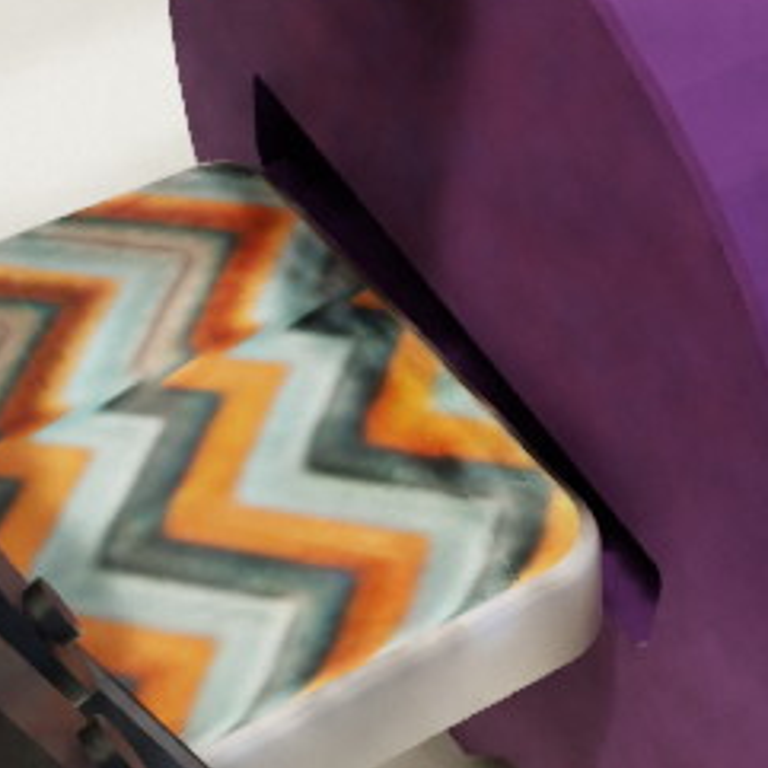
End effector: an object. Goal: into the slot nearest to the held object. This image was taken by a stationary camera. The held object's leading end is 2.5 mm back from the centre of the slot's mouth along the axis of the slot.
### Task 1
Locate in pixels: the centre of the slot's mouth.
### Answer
(432, 338)
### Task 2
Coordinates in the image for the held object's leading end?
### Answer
(416, 361)
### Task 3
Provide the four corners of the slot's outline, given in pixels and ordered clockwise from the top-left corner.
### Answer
(252, 67), (664, 575), (644, 657), (256, 159)
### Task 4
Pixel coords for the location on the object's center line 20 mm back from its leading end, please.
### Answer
(252, 435)
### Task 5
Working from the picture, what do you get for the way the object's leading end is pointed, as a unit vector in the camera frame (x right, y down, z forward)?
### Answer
[0.85, -0.37, 0.38]
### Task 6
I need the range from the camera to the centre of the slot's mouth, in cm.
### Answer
20.1 cm
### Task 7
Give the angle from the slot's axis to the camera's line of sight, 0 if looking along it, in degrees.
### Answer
69 deg
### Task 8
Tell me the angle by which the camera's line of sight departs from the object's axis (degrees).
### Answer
70 deg
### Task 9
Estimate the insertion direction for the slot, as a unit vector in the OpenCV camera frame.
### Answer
[0.84, -0.37, 0.39]
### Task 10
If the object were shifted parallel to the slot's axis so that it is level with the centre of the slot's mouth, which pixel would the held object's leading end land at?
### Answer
(435, 352)
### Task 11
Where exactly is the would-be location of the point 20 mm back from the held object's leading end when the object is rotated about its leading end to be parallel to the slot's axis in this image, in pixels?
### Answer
(253, 436)
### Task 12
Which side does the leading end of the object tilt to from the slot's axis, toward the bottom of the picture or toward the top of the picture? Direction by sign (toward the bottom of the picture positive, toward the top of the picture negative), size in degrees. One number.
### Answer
0
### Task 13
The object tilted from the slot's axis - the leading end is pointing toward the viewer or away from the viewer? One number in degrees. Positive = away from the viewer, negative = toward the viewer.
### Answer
-1
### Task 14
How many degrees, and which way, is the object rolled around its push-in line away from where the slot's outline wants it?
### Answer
11° counterclockwise.
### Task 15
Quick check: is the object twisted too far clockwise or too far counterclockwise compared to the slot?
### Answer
counterclockwise
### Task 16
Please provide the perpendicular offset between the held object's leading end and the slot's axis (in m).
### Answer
0.002 m
